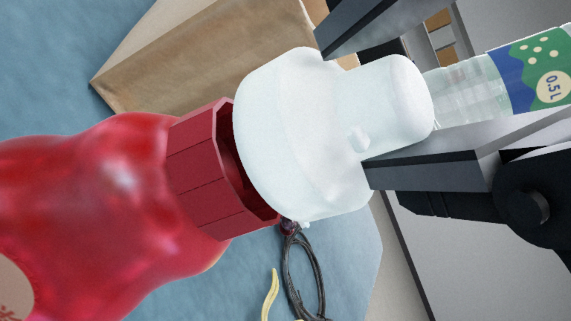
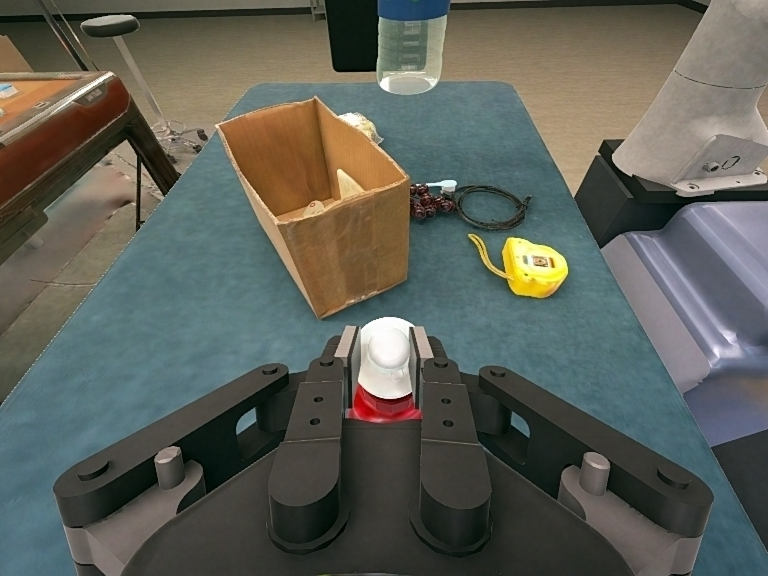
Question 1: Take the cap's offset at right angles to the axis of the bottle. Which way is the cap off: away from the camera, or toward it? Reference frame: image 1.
away

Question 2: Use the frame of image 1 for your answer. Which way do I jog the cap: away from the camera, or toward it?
toward

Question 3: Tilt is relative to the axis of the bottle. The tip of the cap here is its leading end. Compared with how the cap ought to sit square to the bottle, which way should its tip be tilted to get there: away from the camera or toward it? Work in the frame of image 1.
Toward it
